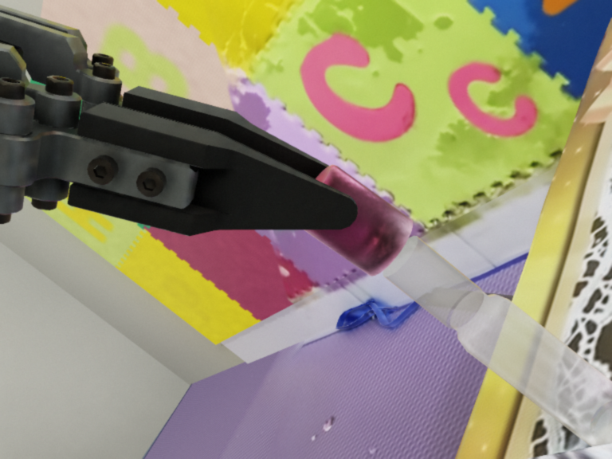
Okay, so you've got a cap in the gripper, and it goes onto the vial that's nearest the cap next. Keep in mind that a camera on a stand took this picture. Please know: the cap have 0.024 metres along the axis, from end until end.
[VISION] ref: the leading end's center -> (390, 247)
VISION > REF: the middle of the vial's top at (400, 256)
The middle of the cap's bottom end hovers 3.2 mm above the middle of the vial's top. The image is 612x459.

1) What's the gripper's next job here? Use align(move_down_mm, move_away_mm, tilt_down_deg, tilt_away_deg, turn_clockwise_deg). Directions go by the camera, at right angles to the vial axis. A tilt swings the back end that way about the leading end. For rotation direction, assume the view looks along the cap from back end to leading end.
align(0.2, -0.3, -3, 1, 0)
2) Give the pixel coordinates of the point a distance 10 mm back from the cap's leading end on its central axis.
(357, 223)
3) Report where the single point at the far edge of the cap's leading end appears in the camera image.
(382, 241)
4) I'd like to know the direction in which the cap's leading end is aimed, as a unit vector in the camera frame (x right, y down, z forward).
[0.81, 0.56, 0.18]
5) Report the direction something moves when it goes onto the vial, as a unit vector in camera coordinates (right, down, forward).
[0.77, 0.61, 0.17]
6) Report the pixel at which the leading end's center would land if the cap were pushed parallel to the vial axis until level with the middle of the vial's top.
(400, 255)
